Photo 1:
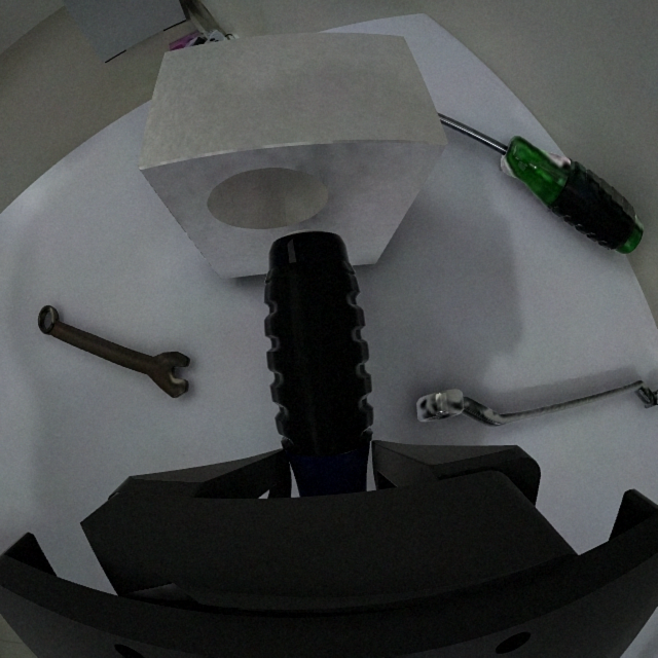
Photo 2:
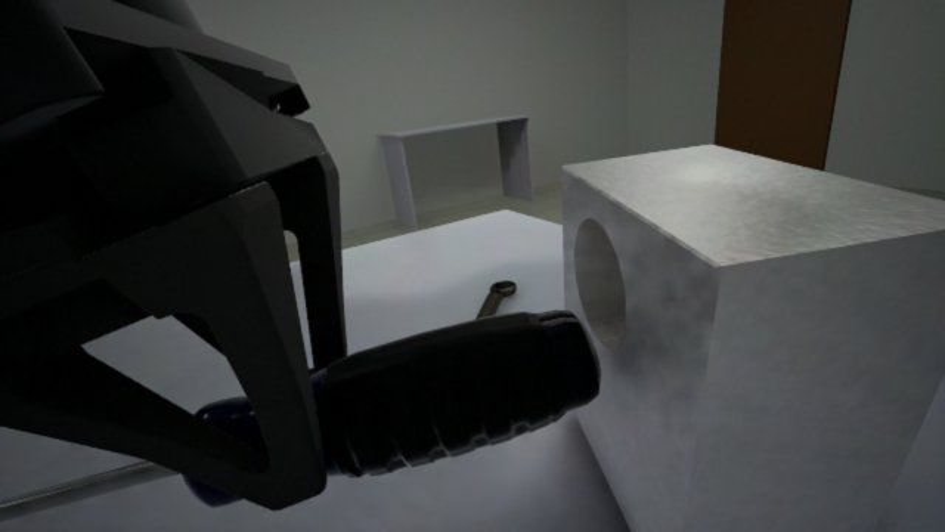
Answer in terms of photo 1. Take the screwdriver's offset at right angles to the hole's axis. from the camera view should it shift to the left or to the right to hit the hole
to the left
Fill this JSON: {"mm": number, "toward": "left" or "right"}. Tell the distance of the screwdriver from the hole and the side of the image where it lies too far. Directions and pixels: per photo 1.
{"mm": 12.0, "toward": "right"}
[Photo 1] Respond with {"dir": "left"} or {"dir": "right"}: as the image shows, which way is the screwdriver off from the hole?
{"dir": "right"}
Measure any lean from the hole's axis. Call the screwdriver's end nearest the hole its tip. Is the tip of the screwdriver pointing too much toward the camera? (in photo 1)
Yes
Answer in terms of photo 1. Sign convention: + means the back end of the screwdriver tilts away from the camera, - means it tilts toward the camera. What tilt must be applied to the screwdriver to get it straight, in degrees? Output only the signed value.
-7
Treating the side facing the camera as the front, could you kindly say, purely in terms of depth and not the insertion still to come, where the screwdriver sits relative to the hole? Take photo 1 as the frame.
Behind it
